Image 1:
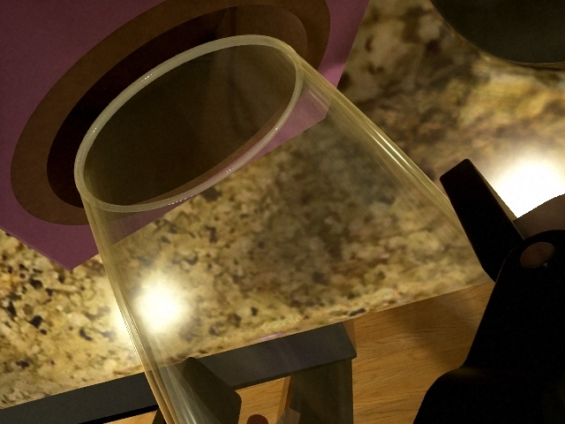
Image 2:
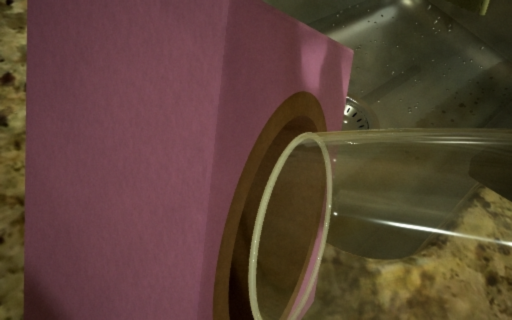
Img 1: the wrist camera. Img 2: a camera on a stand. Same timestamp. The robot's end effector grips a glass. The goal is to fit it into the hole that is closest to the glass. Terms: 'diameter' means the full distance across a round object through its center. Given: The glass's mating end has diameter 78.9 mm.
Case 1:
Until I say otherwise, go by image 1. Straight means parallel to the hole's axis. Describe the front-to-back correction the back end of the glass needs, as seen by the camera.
Leaning away from the camera
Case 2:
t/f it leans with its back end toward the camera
true
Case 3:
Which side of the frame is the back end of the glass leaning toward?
Left
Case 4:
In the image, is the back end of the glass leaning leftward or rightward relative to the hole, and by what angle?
Leftward, 2°
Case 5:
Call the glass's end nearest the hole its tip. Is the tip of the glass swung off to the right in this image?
Yes.
